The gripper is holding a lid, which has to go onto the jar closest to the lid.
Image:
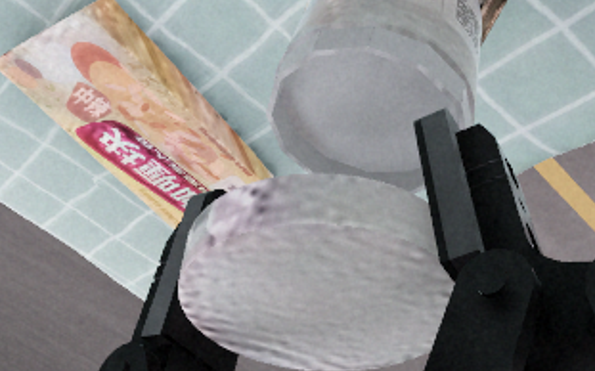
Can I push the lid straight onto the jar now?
Not yet. Tilt the lid's rear end 11° left, pivoting on its leading end. Then push it straight on.

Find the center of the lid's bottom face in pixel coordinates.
[324, 260]

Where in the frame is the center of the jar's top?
[364, 129]

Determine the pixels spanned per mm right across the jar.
4.2

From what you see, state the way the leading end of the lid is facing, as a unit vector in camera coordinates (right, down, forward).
[0.04, -0.74, 0.68]

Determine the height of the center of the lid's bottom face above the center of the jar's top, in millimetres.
39.0 mm

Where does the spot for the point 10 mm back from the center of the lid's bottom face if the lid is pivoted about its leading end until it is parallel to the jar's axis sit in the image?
[312, 303]

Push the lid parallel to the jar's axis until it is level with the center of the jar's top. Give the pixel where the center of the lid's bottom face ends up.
[363, 127]
